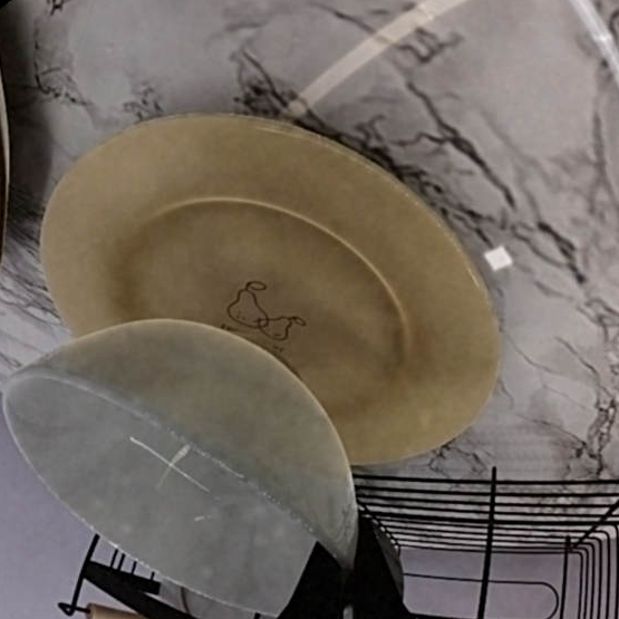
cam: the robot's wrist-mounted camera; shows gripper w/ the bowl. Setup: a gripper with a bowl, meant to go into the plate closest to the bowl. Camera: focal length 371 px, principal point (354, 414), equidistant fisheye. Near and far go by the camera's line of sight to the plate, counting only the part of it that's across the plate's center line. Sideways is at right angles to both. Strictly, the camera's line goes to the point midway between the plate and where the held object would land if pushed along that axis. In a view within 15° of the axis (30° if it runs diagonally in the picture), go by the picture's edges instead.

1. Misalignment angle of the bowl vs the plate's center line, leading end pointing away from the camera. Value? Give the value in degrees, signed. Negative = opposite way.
14

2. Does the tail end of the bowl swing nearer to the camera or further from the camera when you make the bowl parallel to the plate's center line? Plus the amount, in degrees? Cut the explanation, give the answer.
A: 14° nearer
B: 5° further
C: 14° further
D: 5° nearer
C

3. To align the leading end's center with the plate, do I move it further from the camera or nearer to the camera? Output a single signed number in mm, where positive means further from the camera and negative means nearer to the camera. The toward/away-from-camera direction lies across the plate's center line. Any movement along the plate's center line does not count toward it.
6.1

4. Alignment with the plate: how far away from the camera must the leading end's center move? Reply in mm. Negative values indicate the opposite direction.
6.1

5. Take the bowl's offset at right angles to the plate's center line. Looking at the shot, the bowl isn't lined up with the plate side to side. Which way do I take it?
Left

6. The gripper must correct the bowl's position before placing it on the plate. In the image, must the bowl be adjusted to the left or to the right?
To the left

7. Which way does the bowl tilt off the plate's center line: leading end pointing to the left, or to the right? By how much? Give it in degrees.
9° right

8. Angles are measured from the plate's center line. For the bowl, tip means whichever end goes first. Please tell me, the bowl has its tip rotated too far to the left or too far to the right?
Too far to the right.

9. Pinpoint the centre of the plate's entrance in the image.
(239, 364)

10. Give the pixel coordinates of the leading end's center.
(245, 389)

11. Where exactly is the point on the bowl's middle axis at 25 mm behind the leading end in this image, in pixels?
(214, 436)

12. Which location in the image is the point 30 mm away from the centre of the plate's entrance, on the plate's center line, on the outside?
(212, 428)

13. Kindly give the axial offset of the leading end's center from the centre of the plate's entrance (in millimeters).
12.5

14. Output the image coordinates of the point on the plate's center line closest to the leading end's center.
(228, 389)

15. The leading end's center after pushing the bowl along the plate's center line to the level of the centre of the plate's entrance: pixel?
(255, 363)
